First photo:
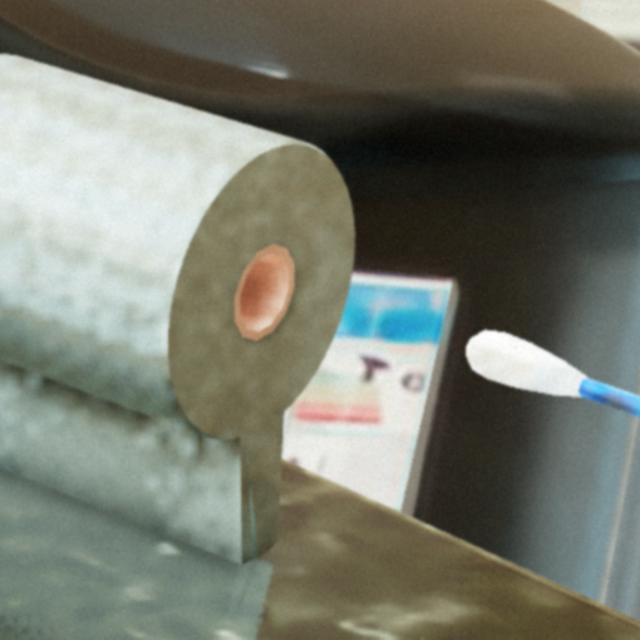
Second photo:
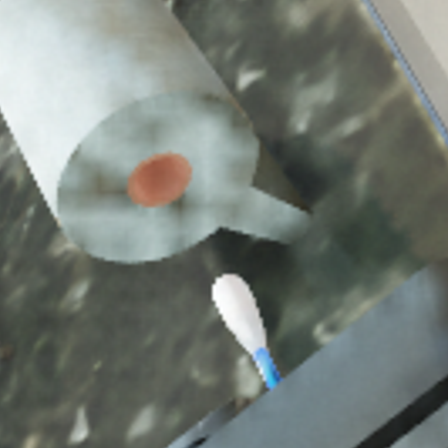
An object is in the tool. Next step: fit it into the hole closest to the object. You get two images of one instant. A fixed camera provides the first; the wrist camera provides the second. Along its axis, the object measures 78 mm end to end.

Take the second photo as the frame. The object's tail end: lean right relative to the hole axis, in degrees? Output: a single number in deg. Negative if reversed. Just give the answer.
-4
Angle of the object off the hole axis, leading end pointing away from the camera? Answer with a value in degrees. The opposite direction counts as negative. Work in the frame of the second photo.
-1
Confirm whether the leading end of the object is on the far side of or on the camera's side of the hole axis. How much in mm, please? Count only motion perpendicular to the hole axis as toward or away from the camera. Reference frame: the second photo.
Camera's side, 2 mm
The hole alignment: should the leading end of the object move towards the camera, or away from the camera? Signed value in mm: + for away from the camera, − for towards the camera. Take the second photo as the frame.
+2
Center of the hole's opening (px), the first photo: (264, 292)
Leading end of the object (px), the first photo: (470, 346)
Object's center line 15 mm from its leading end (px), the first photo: (574, 383)
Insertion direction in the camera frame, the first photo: [-0.79, -0.25, 0.55]
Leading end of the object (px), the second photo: (224, 279)
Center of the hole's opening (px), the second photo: (159, 180)
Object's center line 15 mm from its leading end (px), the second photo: (256, 345)
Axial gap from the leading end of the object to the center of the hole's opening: 30 mm
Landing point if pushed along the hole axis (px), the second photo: (158, 172)
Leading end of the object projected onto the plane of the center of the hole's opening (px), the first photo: (271, 280)
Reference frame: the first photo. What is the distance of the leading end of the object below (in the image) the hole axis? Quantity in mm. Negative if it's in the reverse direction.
-2
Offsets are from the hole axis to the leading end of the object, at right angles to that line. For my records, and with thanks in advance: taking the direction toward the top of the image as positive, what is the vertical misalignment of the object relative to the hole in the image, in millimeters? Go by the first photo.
+2 mm
